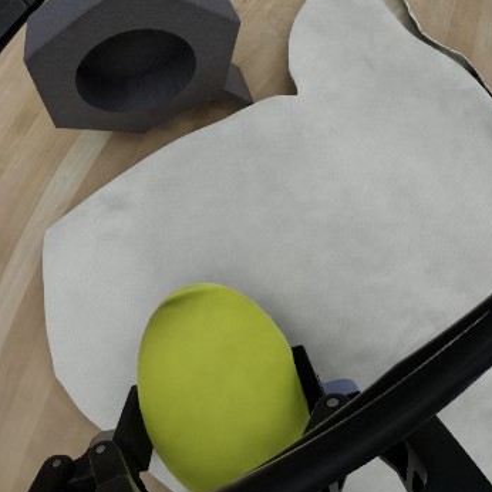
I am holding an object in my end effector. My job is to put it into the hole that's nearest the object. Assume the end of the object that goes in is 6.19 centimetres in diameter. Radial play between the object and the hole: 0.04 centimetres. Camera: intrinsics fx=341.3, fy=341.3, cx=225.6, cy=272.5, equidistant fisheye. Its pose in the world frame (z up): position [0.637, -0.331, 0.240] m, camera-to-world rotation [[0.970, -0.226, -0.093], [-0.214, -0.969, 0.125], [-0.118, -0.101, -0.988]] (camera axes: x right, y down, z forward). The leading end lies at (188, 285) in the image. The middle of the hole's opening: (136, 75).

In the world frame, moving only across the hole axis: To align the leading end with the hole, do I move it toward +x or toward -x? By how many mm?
+x, 1.8 mm
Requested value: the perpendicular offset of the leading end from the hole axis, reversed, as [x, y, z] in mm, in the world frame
[1.8, 0.1, 14.0]
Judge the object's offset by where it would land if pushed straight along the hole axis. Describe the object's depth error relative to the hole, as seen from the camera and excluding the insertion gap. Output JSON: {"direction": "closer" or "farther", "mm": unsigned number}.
{"direction": "farther", "mm": 14.1}
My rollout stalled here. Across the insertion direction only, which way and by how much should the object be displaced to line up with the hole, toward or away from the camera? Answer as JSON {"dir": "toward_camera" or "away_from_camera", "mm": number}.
{"dir": "toward_camera", "mm": 14.1}
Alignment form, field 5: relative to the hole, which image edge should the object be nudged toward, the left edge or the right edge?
Left edge
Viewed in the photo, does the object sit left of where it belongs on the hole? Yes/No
No
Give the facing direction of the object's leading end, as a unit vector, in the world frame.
[-0.07, 1.00, 0.01]
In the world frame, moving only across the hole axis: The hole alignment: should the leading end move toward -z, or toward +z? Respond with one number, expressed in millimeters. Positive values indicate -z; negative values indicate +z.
-14.0
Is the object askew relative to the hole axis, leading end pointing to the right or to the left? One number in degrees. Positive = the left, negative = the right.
1
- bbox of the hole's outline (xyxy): [75, 29, 196, 112]
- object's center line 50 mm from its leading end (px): (221, 393)
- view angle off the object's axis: 83°
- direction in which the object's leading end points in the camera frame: [-0.28, -0.95, 0.12]
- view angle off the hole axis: 47°
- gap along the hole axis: 108.5 mm
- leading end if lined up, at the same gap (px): (185, 281)
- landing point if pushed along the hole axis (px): (142, 91)
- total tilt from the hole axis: 1°
